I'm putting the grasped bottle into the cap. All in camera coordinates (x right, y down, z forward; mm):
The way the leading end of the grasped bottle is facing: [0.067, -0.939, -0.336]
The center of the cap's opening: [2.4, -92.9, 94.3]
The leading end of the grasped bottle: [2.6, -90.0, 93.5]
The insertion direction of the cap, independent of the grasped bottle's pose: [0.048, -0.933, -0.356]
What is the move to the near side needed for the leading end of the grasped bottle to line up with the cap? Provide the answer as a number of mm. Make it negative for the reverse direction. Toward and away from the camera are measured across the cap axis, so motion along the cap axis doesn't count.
-1.7

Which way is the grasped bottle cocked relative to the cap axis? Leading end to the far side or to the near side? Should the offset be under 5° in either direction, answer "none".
none

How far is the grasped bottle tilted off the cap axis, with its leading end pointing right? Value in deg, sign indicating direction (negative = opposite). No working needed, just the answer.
1

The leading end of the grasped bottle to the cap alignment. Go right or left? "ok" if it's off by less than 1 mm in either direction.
ok
